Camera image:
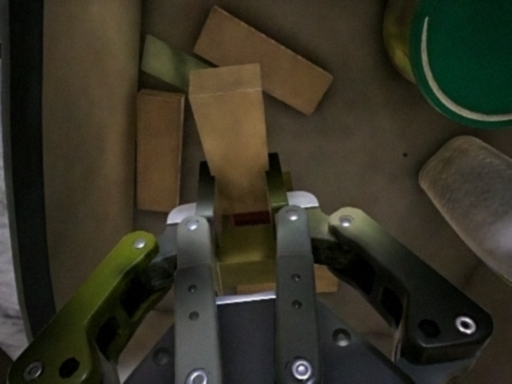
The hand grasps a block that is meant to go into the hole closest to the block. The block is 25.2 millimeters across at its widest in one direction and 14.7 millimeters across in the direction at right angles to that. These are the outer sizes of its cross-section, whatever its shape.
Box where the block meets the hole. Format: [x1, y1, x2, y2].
[80, 40, 340, 300]
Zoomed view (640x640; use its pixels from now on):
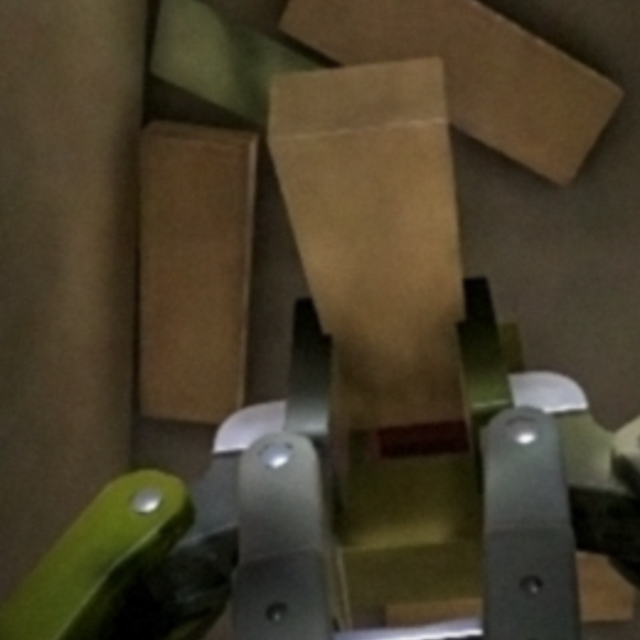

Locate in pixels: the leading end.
(410, 396)

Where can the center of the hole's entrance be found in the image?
(432, 420)

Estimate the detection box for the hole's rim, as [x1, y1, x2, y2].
[368, 382, 498, 459]

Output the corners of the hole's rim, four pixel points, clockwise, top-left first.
(368, 393), (491, 382), (498, 449), (371, 459)

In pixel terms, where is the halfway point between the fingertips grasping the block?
(398, 326)

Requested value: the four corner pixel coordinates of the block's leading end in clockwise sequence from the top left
(350, 373), (468, 361), (474, 419), (350, 431)

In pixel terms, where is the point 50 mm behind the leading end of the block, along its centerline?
(379, 223)

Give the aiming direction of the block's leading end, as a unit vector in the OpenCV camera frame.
[0.08, 0.58, 0.81]

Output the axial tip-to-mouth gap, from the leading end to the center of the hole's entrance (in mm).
1.9 mm

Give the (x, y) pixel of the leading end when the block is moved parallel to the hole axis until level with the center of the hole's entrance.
(411, 400)

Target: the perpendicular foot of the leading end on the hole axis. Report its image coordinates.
(432, 416)

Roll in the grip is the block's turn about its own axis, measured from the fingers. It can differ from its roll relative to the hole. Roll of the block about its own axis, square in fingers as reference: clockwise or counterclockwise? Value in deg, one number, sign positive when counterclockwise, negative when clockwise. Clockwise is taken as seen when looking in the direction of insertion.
-1

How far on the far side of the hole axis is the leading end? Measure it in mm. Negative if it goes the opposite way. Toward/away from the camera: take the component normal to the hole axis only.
5.2

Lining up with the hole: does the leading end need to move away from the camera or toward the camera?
toward

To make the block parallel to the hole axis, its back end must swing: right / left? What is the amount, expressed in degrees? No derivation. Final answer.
right, 2°

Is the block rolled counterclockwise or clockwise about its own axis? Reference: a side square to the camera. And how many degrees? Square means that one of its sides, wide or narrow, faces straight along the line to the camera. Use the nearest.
clockwise, 6°

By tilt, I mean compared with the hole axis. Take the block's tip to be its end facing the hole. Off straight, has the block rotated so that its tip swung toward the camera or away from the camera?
Toward the camera

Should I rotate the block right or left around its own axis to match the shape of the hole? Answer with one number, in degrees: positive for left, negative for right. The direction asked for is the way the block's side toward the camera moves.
0
